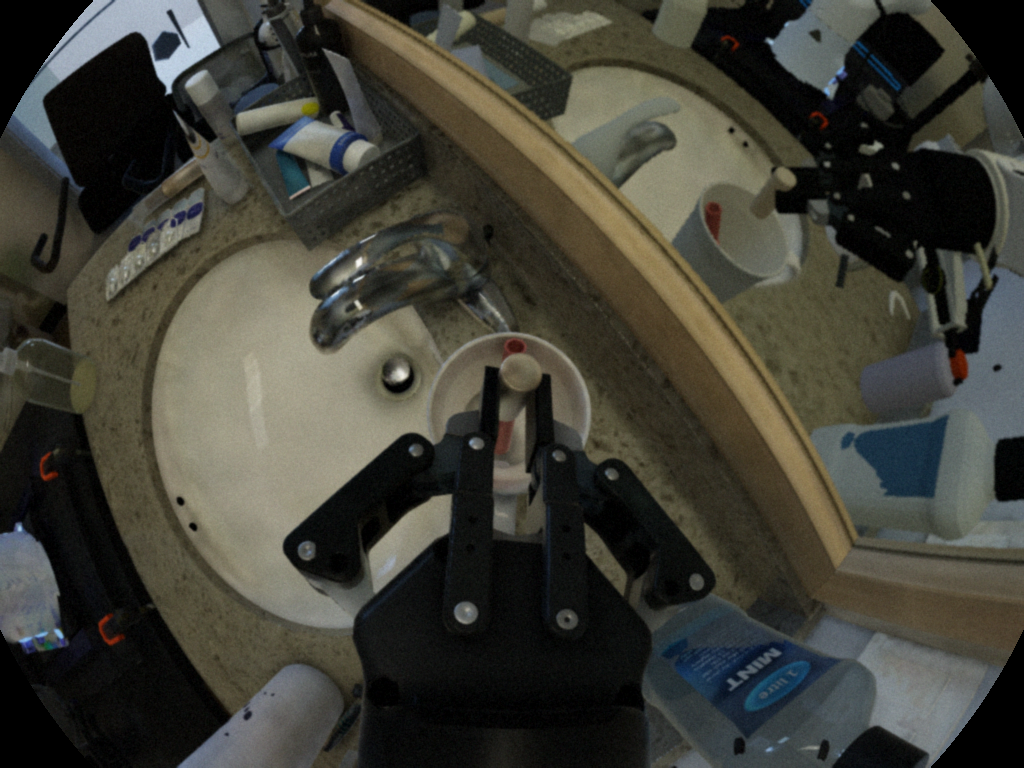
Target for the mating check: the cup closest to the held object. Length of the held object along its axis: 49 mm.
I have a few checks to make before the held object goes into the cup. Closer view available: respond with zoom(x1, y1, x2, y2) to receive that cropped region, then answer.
zoom(390, 270, 700, 580)
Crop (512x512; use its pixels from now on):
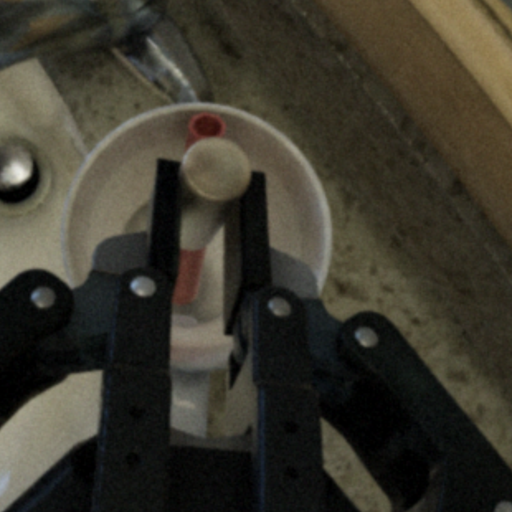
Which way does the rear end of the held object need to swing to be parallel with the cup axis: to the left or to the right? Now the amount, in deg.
Left, 5°
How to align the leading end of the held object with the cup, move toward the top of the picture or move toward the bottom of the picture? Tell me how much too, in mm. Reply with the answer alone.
Down, 0.5 mm
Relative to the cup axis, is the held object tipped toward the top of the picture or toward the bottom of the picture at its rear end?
Up
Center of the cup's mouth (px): (199, 233)
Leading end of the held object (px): (189, 224)
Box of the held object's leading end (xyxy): [162, 198, 216, 251]
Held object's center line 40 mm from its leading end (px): (211, 179)
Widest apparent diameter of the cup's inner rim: 257 px
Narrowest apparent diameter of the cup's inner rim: 250 px
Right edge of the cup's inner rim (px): (326, 234)
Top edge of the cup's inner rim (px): (199, 108)
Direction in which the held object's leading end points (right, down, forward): [-0.15, 0.33, 0.93]
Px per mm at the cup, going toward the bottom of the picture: 3.0
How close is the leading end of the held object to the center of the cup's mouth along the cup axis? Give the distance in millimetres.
Unclear when looking along the axis: roughly 8 to 31 mm. A side view would help.
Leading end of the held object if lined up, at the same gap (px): (202, 226)
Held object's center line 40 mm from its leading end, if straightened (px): (197, 202)
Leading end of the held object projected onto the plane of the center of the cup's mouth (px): (187, 232)
